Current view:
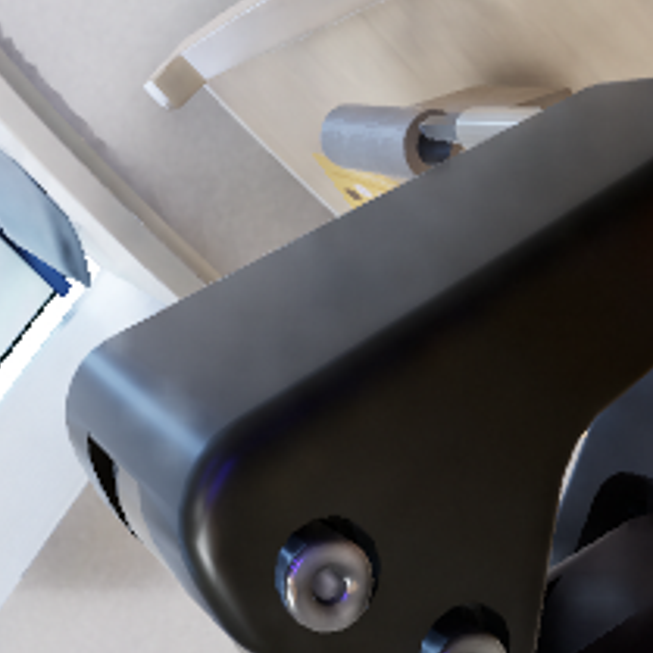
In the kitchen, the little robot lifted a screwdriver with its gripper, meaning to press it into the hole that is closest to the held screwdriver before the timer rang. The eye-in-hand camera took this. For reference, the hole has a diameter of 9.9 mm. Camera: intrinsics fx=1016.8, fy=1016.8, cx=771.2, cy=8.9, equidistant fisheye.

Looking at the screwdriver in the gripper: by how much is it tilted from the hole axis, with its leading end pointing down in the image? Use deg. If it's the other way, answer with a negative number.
1.3

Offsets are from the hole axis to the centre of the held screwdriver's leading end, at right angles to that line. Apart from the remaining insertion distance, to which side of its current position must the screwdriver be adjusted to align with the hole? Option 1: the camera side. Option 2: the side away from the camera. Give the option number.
2

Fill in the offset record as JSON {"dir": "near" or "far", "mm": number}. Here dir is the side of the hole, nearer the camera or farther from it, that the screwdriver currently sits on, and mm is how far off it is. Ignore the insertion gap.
{"dir": "near", "mm": 5}
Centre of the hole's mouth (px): (434, 145)
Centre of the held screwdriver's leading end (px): (423, 127)
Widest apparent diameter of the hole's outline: 42 px
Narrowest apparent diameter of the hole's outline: 35 px
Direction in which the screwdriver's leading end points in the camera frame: [-0.76, 0.07, 0.64]
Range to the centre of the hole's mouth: 24.2 cm
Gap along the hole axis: 2 mm
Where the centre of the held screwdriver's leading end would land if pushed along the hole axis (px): (418, 126)
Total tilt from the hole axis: 2.6°
